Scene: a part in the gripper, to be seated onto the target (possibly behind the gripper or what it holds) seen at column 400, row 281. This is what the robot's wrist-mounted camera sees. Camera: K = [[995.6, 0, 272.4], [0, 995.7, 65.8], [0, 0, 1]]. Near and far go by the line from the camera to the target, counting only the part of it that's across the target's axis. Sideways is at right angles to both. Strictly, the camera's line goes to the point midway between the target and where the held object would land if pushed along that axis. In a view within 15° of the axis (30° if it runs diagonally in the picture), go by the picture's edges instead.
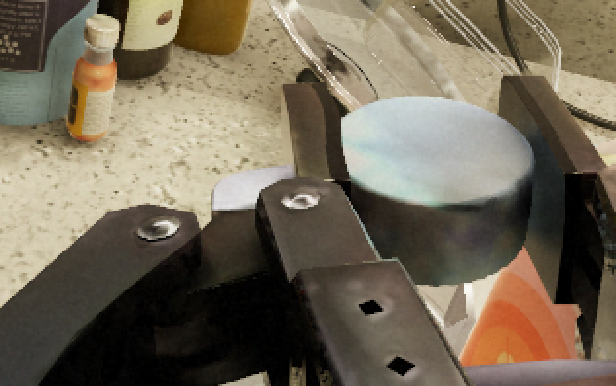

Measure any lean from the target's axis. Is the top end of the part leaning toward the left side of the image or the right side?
Left side

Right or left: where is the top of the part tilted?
left
